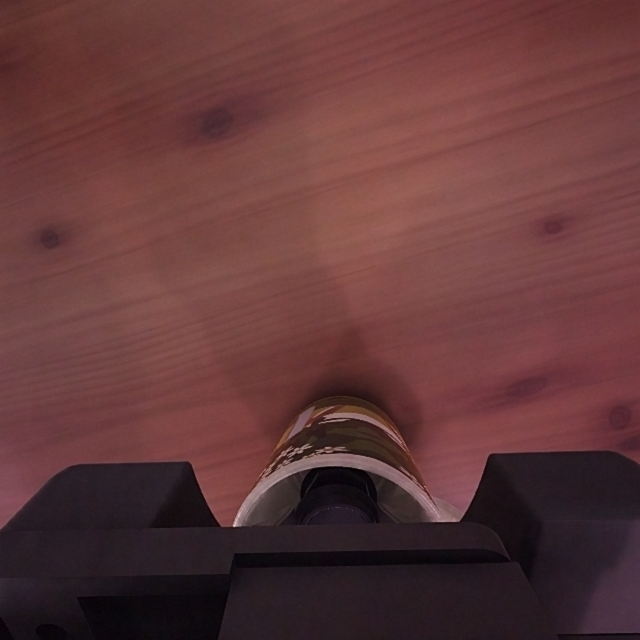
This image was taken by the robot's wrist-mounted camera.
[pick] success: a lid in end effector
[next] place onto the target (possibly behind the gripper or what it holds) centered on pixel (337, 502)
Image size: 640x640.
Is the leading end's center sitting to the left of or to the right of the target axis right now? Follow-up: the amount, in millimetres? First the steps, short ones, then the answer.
Leading end at [336, 519], target at [337, 502]
Gap along the axis ≈ 9.1 mm
Pushed straight on, it lands at [337, 504]
Its miss has a component of 0.4 px to the left
Scale that way ≈ 2.24 px/mm
Offset = 0.4 / 2.24 = 0.2 mm
Final answer: left, 0.2 mm
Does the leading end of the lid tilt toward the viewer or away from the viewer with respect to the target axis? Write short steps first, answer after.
Leading end at [336, 519]
10 mm back along its center line: [337, 540]
If it were straight, that would be at [335, 537]
The difference has a component of 3.5 px away from the viewer
At about 2.32 px/mm, that's 3.5 / 2.32 = 1.5 mm
Its tail end leans asin(1.5 / 10) = 9° that way, so its leading end points toward the viewer
Final answer: toward
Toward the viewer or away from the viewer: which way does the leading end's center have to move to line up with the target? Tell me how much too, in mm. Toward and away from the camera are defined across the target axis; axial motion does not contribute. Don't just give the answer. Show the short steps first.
Leading end at [336, 519], target at [337, 502]
Gap along the axis ≈ 9.1 mm
Pushed straight on, it lands at [337, 504]
Its miss has a component of 2.1 px away from the viewer
Scale that way ≈ 2.06 px/mm
Offset = 2.1 / 2.06 = 1.0 mm
Final answer: toward, 1.0 mm
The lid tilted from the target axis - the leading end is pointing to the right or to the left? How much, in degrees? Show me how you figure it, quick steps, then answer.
Leading end at [336, 519]
10 mm back along its center line: [337, 540]
If it were straight, that would be at [335, 537]
The difference has a component of 2.1 px to the right
At about 2.55 px/mm, that's 2.1 / 2.55 = 0.8 mm
Its tail end leans asin(0.8 / 10) = 5° that way, so its leading end points to the left
Final answer: left, 5°
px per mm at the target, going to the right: 2.2
